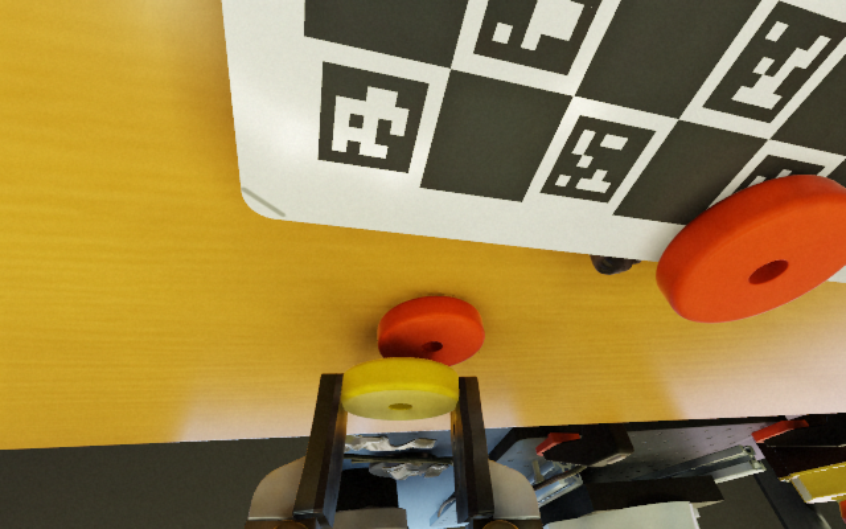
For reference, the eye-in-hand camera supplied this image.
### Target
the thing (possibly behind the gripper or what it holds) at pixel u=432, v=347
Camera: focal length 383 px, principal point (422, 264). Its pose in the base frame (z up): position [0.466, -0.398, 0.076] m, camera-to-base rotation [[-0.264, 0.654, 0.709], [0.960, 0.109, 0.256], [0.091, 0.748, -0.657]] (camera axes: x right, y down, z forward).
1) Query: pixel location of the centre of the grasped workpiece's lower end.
(400, 377)
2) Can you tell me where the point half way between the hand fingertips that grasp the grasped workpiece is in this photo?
(400, 385)
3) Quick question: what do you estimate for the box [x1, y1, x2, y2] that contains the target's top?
[378, 317, 484, 371]
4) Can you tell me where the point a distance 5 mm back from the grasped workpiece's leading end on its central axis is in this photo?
(400, 393)
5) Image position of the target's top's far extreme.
(432, 371)
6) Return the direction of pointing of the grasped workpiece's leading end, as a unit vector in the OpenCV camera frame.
[-0.02, -0.82, 0.58]
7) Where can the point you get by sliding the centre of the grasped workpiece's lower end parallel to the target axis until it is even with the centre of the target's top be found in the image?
(398, 346)
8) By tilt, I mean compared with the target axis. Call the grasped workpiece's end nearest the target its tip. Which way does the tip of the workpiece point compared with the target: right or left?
Right
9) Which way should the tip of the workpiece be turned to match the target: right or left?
Left
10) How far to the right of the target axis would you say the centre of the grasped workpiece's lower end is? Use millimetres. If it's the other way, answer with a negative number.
-11.5
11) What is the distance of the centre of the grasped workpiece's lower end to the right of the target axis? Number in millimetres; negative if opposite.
-11.5
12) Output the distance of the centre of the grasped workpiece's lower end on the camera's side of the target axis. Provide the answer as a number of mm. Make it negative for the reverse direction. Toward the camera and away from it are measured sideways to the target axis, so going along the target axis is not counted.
2.9
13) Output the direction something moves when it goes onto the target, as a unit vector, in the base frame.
[0.00, 0.00, -1.00]
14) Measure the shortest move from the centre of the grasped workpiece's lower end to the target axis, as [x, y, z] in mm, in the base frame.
[-0.6, 11.8, 0.0]
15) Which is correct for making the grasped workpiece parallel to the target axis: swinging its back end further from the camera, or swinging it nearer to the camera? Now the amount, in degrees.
6.0° nearer
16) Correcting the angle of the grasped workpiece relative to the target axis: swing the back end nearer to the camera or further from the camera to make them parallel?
nearer
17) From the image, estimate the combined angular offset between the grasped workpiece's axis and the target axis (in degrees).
7.2
